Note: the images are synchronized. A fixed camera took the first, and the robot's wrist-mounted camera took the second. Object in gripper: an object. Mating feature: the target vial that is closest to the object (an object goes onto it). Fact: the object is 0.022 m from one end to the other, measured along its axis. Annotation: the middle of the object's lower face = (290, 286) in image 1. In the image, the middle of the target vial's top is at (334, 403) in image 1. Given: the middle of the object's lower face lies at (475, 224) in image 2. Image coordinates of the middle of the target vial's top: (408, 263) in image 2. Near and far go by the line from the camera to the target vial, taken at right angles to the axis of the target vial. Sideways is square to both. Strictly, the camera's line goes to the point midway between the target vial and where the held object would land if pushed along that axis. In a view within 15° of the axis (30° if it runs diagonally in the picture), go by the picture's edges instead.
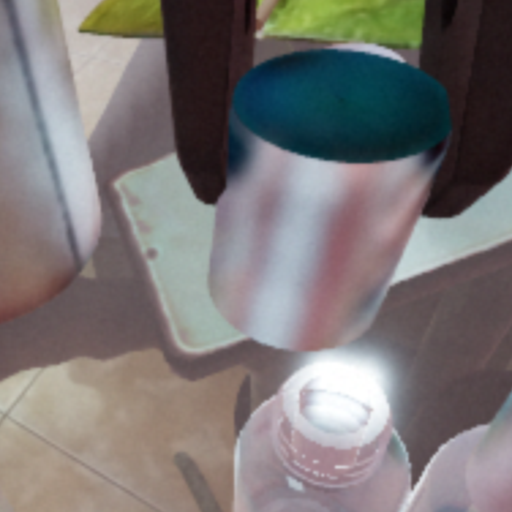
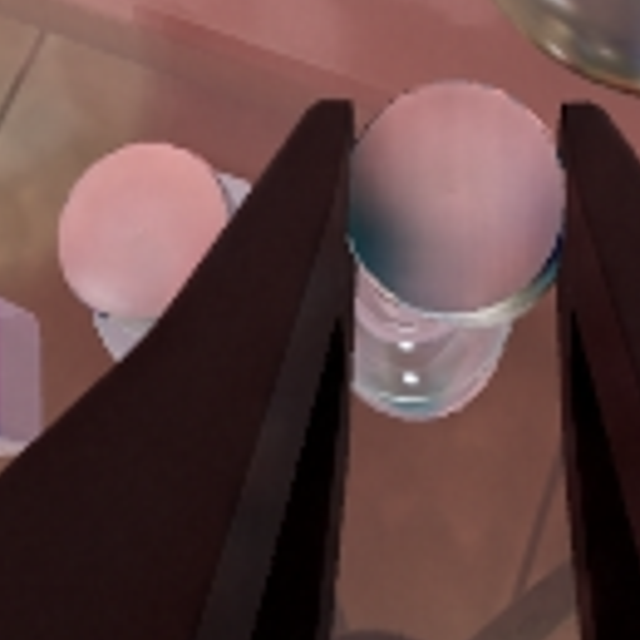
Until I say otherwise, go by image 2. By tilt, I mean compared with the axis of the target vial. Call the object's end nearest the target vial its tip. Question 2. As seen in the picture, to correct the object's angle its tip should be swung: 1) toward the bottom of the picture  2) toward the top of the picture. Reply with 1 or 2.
1
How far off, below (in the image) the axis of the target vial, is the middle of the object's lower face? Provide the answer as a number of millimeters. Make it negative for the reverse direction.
0.0
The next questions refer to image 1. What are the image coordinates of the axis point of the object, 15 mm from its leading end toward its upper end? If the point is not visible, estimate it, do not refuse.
(321, 168)
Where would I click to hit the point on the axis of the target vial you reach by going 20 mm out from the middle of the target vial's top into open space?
(357, 305)
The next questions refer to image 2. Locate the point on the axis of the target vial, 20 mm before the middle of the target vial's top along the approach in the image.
(402, 228)
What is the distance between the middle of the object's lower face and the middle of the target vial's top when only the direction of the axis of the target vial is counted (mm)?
22.1 mm
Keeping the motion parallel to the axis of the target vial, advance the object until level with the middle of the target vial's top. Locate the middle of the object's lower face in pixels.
(472, 264)
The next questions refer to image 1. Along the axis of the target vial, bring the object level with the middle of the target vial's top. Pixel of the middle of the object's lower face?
(278, 395)
